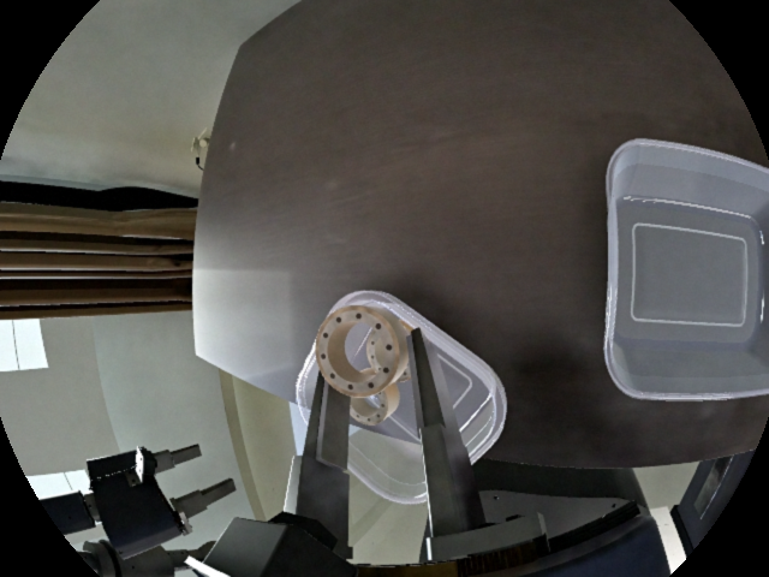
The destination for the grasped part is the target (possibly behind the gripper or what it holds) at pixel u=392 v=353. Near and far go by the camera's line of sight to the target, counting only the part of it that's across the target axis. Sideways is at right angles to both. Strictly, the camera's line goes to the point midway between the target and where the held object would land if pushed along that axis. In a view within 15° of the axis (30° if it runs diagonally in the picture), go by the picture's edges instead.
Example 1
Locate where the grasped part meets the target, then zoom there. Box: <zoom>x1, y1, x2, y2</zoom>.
<zoom>290, 210, 480, 400</zoom>
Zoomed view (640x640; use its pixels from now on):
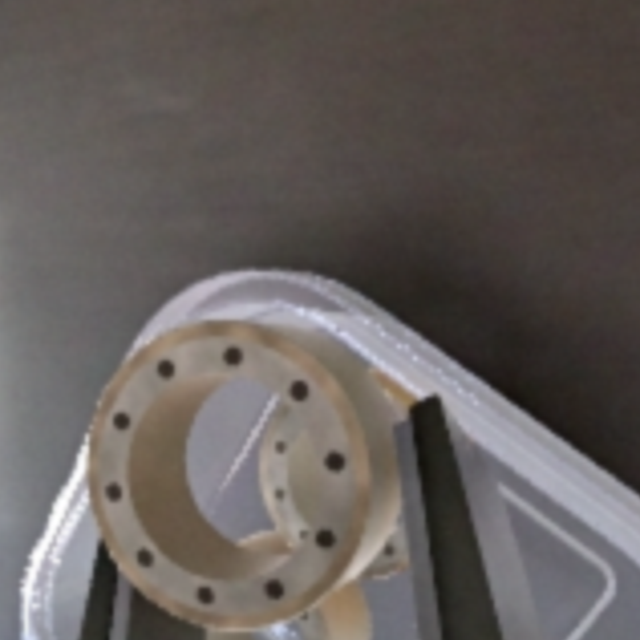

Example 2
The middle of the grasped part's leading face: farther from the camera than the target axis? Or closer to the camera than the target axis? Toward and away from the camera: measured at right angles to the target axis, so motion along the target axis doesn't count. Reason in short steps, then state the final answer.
Leading end at (269, 463), target at (347, 480)
Gap along the axis ≈ 44.8 mm
Pushed straight on, it lands at (396, 416)
Its miss has a component of 70.4 px closer to the camera
Scale that way ≈ 4.64 px/mm
Offset = 70.4 / 4.64 = 15.2 mm
Answer: Closer

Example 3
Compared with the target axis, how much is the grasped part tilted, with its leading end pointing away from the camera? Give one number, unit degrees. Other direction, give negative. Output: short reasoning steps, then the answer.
Leading end at (269, 463)
10 mm back along its center line: (242, 471)
If it were straight, that would be at (231, 477)
The difference has a component of 11.9 px closer to the camera
At about 5.9 px/mm, that's 11.9 / 5.9 = 2.0 mm
Its back end leans asin(2.0 / 10) = 12° that way, so its leading end points farther from the camera
Answer: 12

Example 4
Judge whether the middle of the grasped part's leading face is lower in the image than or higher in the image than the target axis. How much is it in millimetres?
Higher, 7.6 mm

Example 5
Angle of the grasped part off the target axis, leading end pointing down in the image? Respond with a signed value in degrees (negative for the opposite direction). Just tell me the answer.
1
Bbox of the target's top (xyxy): [258, 376, 445, 580]
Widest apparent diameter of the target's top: 209 px
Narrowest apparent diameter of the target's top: 182 px
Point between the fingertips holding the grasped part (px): (291, 512)
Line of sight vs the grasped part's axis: 23 degrees
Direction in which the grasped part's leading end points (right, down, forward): [0.32, 0.09, 0.94]
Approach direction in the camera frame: [0.48, -0.01, 0.88]
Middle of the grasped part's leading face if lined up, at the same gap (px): (213, 540)
